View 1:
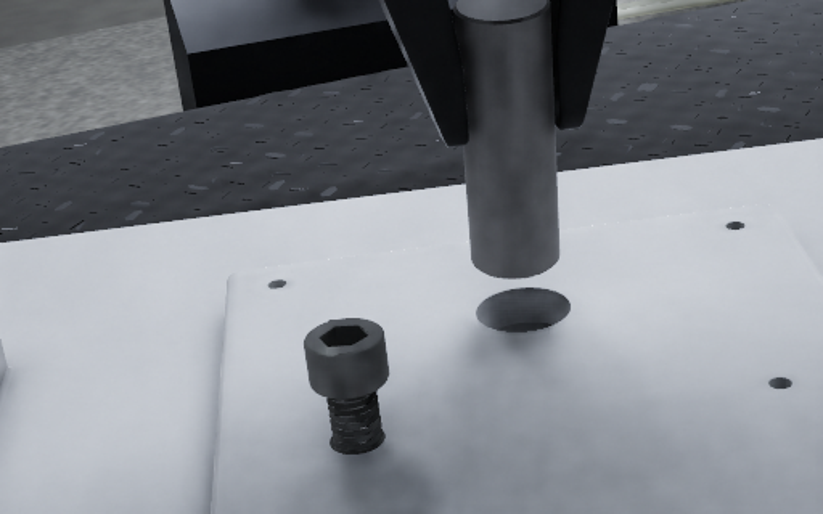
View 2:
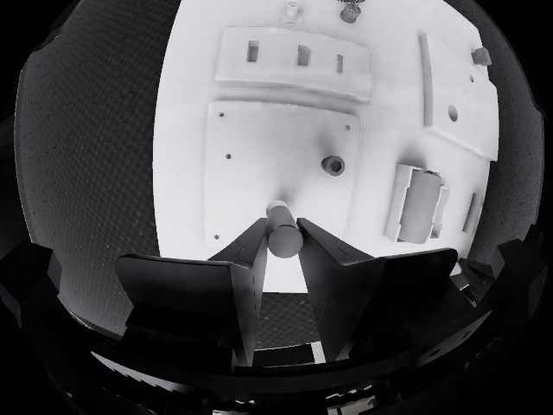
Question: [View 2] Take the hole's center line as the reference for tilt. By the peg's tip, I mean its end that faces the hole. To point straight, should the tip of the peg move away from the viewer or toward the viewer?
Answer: toward
